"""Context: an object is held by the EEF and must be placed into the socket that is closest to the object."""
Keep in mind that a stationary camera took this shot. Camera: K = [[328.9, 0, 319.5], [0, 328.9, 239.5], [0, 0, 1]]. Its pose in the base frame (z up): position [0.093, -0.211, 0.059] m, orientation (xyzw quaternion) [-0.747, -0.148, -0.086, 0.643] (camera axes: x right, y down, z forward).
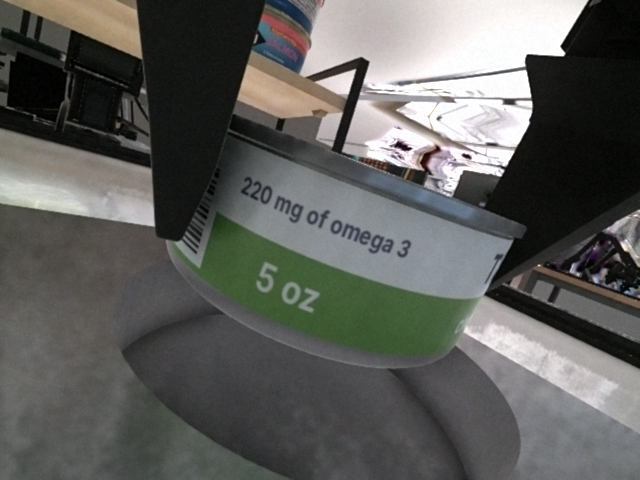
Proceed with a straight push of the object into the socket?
Not yet. Tilt the object's tail end 2.4° left and 5.2° away from the camera, pivoting on its leading end. Move the object 6 mm right and 21 mm toward the camera. Then push it straight in.

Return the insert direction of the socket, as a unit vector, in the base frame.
[0.00, 0.00, -1.00]

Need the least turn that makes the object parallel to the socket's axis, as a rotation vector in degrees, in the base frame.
[-5, -2, 0]

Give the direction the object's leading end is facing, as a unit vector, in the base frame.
[-0.04, 0.09, -0.99]

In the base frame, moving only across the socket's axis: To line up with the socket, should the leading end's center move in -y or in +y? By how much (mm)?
21 mm -y

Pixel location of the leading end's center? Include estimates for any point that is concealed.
[313, 276]

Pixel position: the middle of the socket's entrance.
[322, 323]

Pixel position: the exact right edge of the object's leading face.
[442, 327]

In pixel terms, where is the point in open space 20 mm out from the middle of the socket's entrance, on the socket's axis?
[350, 244]

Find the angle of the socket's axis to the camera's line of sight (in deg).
67.5

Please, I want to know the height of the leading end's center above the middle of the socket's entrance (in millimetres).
5

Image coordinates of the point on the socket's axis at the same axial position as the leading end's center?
[328, 306]

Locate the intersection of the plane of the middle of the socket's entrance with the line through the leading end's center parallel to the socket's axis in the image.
[308, 290]
